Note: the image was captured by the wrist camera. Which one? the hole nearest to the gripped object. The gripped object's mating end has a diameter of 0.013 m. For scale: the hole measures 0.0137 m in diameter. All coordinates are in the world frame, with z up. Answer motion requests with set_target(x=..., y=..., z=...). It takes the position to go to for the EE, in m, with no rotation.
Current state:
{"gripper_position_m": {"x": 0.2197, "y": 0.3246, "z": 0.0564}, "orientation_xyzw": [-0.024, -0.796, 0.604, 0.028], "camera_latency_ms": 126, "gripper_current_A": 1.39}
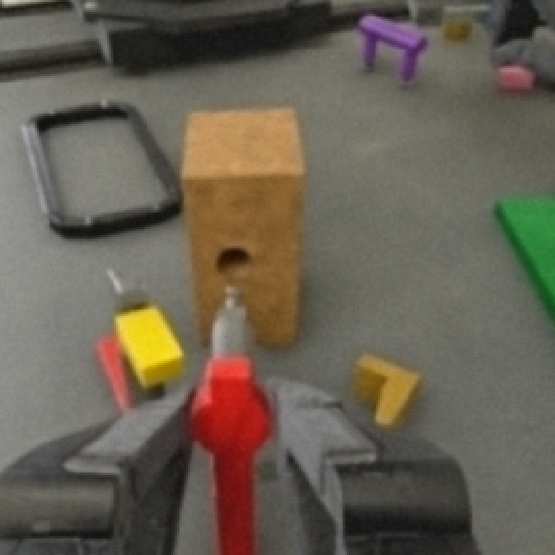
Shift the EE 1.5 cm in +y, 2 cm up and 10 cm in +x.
set_target(x=0.3197, y=0.3396, z=0.0764)
